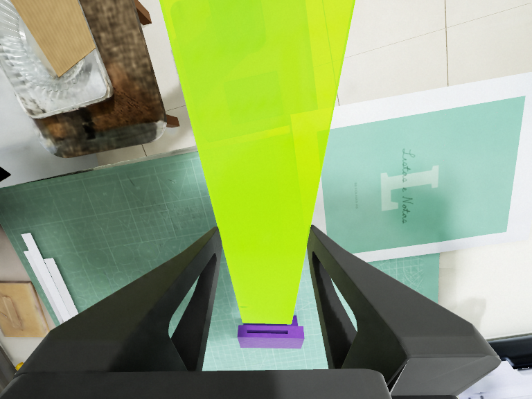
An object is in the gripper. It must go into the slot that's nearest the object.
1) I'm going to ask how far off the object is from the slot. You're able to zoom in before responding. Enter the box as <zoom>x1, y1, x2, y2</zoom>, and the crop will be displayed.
<zoom>150, 229, 320, 399</zoom>
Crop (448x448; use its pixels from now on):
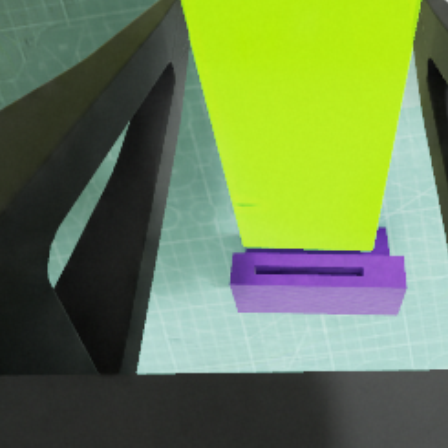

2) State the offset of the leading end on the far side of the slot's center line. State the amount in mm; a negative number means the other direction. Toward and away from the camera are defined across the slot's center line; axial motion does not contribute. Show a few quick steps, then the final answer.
Leading end at x=307, y=245, slot at x=308, y=270
Gap along the axis ≈ 54.5 mm
Pushed straight in, it lands at x=308, y=289
Its miss has a component of 18.8 px toward the camera
Scale that way ≈ 2.53 px/mm
Offset = 18.8 / 2.53 = 7.4 mm
Final answer: -7.4

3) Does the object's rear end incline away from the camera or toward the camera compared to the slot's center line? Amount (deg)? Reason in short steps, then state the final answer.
Leading end at x=307, y=245
50 mm back along its center line: x=306, y=191
If it were straight, that would be at x=306, y=189
The difference has a component of 2.2 px toward the camera
At about 3.17 px/mm, that's 2.2 / 3.17 = 0.7 mm
Its rear end leans asin(0.7 / 50) = 1° that way, so its leading end points away from the camera
Final answer: Toward, 1°

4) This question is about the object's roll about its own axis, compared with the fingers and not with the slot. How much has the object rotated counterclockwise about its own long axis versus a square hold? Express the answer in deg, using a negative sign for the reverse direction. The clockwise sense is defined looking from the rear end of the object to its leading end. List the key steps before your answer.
Across its leading end, its midline runs from x=244, y=243 to x=371, y=247
Square in the fingers, that would run from x=244, y=246 to x=371, y=244
So it's rolled about 2° clockwise
Final answer: -2
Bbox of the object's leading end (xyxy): [244, 239, 371, 251]
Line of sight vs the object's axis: 18°
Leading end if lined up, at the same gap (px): x=307, y=224
